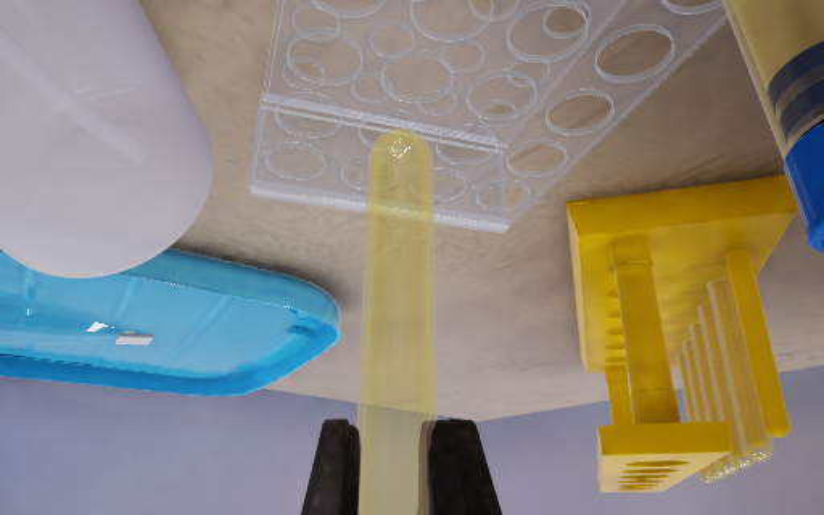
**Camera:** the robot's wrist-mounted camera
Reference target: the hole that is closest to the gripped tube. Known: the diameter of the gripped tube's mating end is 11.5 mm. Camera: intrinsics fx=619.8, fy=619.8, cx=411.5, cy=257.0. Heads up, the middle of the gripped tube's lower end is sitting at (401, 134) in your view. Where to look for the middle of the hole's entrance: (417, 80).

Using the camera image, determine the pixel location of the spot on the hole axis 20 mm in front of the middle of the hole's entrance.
(417, 168)
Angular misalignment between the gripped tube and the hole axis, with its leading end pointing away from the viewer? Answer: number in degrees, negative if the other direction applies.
1
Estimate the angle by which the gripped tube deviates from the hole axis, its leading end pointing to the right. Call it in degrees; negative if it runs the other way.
0
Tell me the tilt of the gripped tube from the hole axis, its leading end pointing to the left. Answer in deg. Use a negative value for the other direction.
0
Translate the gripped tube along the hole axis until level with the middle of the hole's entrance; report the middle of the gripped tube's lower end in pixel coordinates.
(401, 73)
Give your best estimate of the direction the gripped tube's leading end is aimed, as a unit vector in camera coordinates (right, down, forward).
[0.01, -0.91, 0.42]
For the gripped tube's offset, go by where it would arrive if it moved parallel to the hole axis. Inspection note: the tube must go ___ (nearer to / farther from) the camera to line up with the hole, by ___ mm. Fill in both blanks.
Farther from, 2.1 mm
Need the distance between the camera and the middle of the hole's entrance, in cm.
12.6 cm
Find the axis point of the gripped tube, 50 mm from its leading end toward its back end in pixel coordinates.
(397, 411)
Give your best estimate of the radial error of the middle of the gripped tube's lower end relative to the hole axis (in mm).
3.6 mm
